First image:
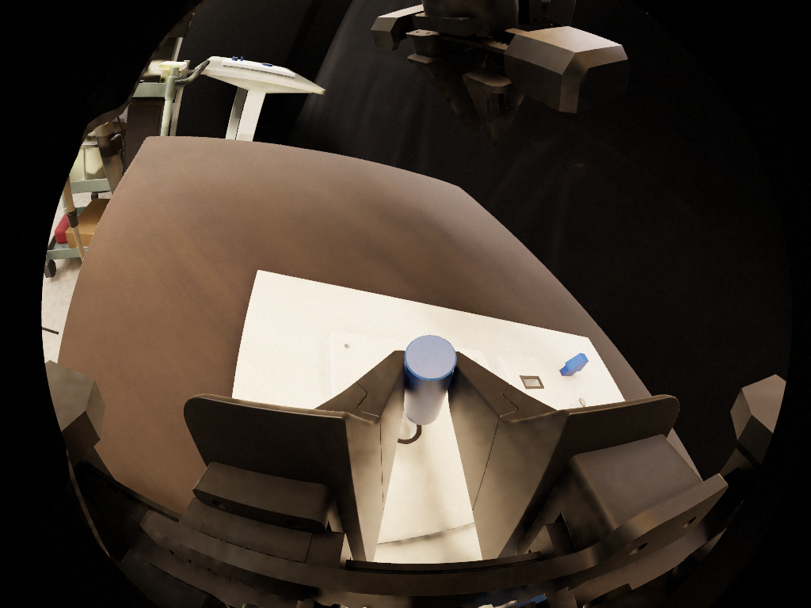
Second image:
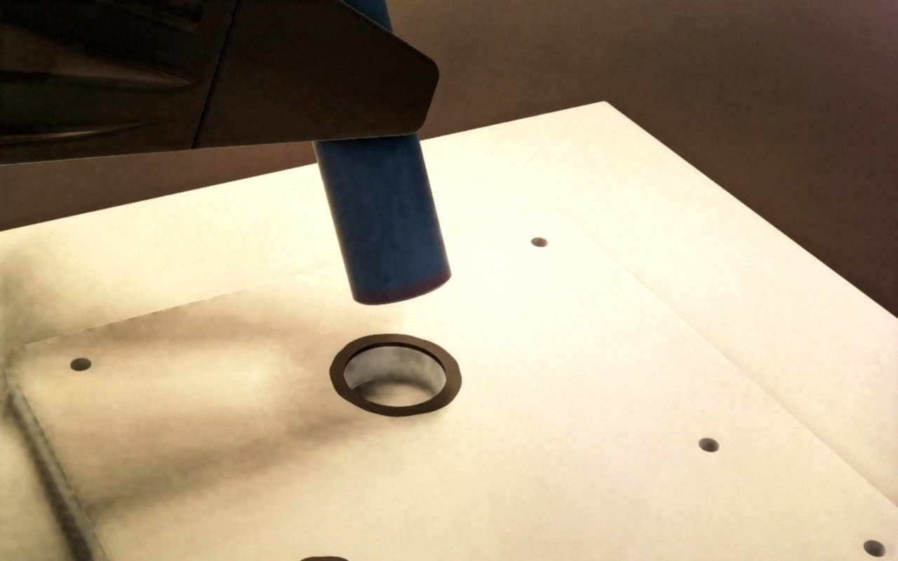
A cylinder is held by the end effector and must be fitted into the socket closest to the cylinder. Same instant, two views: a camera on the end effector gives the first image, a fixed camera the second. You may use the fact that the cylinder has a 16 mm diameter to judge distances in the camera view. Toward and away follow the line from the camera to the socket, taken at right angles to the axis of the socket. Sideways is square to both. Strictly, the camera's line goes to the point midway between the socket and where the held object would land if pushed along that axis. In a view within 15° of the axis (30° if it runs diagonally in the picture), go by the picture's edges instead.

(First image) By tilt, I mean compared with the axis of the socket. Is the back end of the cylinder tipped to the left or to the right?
left
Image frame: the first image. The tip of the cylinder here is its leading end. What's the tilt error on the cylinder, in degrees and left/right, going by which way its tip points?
11° right
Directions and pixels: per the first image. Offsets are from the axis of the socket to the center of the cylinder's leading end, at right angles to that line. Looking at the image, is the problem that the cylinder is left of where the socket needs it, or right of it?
It's right of it.
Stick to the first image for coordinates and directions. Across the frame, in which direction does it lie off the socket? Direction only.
right
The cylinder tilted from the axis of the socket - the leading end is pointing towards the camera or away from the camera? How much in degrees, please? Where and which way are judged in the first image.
away, 24 degrees
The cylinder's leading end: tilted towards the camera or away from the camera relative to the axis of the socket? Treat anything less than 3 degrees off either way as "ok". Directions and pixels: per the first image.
away
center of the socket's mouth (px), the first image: (402, 423)
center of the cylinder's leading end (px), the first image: (422, 408)
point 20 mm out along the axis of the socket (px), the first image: (420, 405)
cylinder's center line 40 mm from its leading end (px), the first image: (428, 369)
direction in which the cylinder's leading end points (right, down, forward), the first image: [-0.01, 0.63, 0.78]
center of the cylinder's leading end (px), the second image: (403, 288)
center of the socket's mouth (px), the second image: (395, 373)
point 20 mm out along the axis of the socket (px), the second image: (402, 274)
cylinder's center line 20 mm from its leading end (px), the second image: (372, 166)
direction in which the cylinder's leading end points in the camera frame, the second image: [0.23, 0.94, 0.25]
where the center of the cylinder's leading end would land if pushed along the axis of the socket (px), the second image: (396, 379)
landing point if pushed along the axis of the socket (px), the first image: (404, 424)
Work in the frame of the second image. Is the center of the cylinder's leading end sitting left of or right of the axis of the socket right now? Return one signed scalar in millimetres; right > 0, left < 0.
0.2
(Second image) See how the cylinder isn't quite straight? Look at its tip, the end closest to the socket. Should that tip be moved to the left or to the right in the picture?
Left
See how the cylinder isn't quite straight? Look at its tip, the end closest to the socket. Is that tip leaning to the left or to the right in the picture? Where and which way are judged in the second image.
Right
